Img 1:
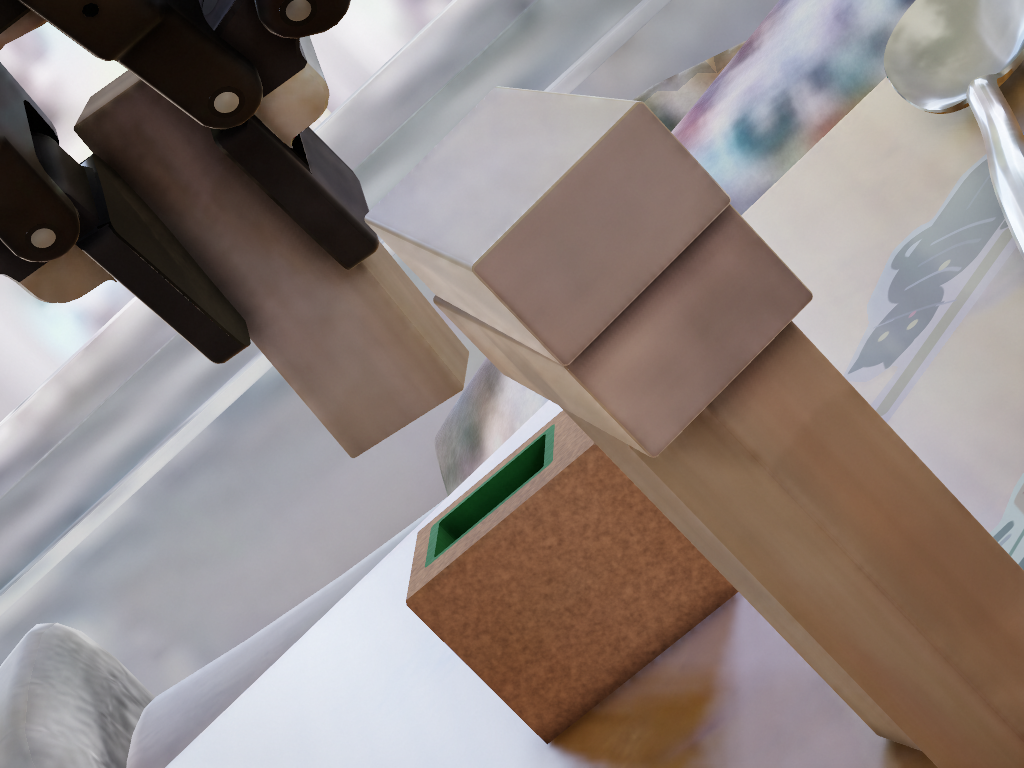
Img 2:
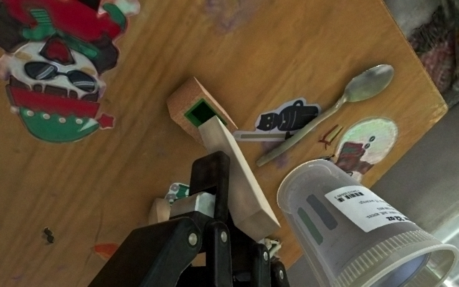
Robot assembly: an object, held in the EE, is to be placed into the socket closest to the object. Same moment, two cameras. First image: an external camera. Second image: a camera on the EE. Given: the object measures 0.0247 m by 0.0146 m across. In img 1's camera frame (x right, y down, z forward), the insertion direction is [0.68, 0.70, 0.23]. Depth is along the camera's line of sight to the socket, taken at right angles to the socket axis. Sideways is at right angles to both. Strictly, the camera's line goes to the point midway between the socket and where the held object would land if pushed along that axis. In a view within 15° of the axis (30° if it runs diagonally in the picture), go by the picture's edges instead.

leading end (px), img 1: (412, 406)
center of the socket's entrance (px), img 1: (490, 495)
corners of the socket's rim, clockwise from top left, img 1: (439, 522), (545, 432), (543, 466), (433, 558)
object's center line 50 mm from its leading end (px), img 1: (233, 189)
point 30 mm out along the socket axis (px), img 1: (372, 376)
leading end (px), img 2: (216, 131)
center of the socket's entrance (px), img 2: (206, 119)
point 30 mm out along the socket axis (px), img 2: (217, 139)
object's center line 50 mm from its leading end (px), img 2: (241, 186)
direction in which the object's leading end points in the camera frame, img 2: [-0.30, -0.62, 0.73]
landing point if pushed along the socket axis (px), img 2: (208, 118)
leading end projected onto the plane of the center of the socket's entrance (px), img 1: (493, 489)
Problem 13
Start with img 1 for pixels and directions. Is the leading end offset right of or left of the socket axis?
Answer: right
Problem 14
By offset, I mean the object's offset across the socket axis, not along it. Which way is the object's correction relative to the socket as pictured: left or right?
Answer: Left
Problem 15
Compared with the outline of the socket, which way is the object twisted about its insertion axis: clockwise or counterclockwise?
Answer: It's twisted clockwise.
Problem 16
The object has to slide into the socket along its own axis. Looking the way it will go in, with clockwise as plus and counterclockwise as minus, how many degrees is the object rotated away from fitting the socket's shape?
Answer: +5°
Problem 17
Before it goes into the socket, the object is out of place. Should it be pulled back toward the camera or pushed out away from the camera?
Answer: Pulled back
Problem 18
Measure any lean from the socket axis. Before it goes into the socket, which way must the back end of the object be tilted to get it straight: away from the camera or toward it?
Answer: The back end must be tilted 6° away from the camera.
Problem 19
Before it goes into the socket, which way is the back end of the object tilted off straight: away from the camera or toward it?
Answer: The back end is tilted 6° toward the camera.
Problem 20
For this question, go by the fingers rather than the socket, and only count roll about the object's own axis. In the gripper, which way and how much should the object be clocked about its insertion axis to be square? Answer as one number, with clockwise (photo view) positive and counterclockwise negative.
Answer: -6°
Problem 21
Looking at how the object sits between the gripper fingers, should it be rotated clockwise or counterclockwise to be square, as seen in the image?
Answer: Counterclockwise
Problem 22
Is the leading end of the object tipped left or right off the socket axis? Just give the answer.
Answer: left
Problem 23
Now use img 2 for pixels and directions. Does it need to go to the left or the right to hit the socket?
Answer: left
